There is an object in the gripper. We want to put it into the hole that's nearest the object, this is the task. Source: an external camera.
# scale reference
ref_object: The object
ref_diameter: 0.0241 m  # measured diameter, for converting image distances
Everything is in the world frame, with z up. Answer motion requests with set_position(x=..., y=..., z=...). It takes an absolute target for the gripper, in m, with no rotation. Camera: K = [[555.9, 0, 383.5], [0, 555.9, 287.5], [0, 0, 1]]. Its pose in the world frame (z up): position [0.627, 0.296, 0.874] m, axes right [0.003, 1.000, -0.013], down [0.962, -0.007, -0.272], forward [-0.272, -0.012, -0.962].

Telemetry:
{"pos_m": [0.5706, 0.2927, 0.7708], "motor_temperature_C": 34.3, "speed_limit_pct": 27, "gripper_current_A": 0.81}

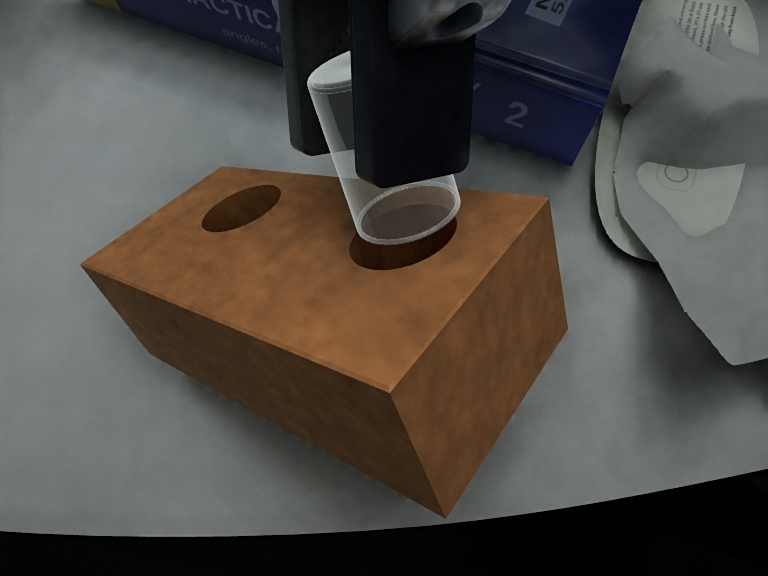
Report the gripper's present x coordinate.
0.5706 m
